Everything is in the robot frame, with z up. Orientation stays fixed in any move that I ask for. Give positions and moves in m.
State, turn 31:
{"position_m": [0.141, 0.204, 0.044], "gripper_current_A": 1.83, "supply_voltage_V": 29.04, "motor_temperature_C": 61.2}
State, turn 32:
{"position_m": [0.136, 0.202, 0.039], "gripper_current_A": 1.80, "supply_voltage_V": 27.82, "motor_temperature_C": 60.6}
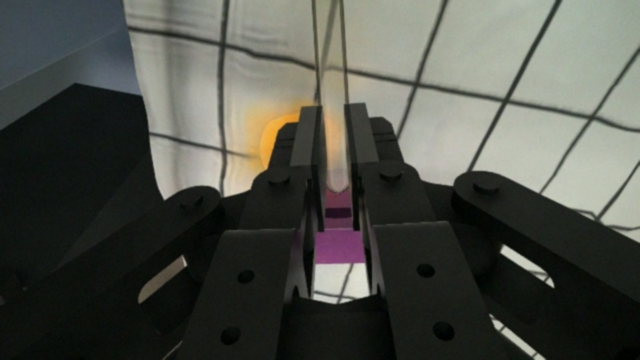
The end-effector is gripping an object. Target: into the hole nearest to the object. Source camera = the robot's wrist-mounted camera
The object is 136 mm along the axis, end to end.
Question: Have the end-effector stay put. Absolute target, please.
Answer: [0.136, 0.202, 0.039]
